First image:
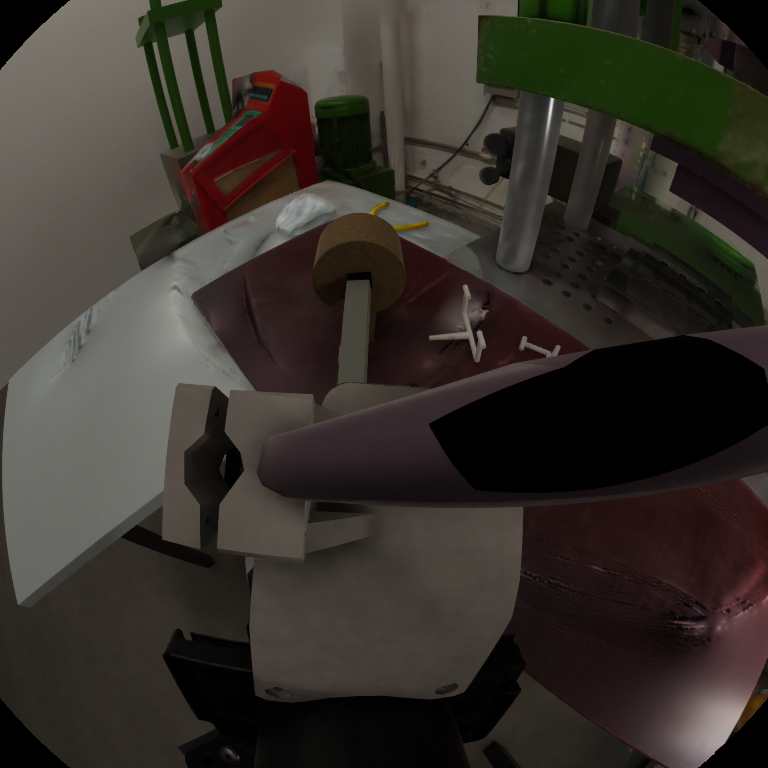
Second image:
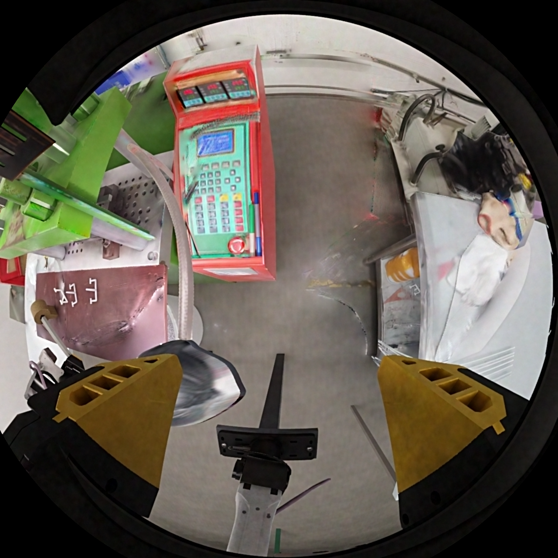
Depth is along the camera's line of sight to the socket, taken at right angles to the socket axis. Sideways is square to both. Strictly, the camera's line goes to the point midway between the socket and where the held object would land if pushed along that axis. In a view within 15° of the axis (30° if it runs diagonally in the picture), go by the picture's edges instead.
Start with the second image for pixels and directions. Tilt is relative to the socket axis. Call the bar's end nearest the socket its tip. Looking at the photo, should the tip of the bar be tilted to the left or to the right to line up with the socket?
To the right.
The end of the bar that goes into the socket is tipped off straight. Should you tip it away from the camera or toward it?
away
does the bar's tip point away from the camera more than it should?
no
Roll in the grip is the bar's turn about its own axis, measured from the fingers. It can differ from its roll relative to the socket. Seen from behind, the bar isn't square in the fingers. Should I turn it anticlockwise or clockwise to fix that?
clockwise
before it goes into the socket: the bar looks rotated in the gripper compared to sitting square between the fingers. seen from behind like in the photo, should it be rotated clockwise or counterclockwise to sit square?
clockwise
